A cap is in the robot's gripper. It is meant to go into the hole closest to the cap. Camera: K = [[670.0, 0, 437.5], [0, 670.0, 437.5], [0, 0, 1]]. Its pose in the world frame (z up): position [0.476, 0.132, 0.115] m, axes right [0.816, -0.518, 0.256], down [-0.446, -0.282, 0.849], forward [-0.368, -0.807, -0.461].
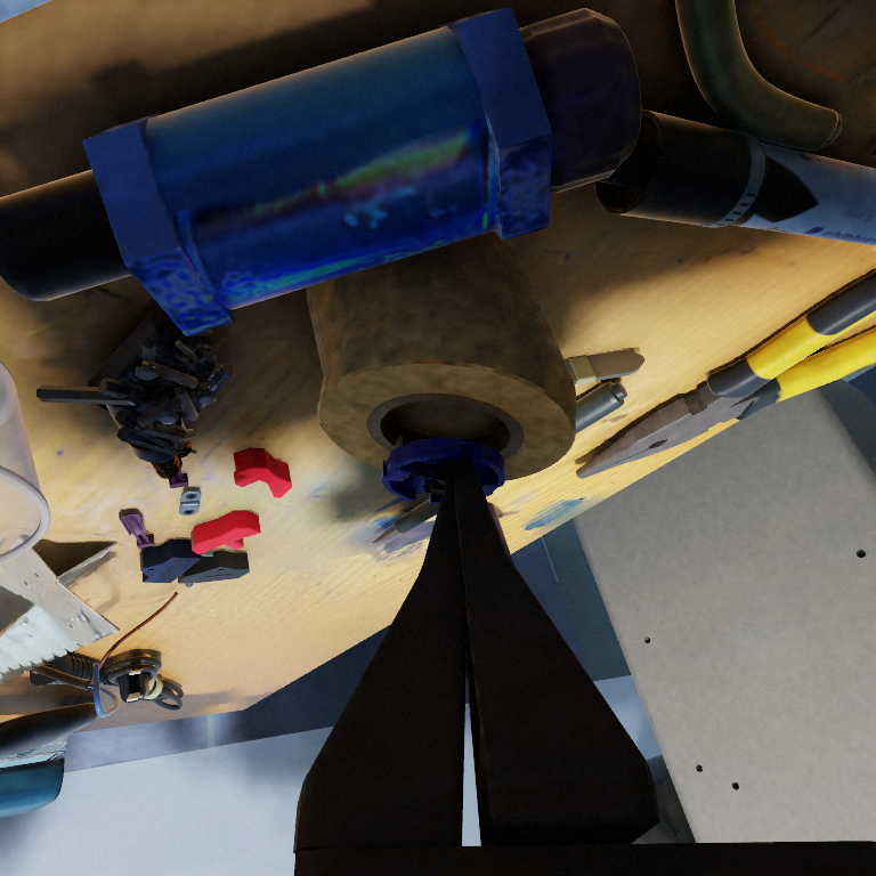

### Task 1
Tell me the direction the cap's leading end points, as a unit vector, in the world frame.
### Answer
[0.22, -0.12, -0.97]

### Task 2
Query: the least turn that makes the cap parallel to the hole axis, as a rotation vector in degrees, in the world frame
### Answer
[-3, -6, 0]

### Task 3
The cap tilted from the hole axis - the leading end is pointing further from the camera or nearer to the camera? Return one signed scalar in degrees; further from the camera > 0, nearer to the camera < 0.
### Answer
1

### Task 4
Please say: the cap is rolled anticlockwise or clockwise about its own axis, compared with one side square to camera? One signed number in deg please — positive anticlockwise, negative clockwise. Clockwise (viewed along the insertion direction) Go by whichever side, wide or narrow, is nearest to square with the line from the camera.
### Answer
-24

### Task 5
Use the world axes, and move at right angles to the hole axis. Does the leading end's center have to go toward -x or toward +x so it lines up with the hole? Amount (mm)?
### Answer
0 mm

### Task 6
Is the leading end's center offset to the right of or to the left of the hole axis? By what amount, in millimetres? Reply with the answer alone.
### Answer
0 mm

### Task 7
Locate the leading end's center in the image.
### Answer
(443, 446)

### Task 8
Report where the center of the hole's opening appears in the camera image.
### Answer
(444, 433)

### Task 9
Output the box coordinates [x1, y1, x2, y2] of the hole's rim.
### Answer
[380, 400, 509, 461]

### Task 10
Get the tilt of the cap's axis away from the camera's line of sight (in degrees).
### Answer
63 degrees

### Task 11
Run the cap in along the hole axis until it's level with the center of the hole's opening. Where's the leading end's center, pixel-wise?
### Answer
(444, 434)

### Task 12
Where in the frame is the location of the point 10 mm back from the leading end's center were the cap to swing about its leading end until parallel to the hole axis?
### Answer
(438, 486)
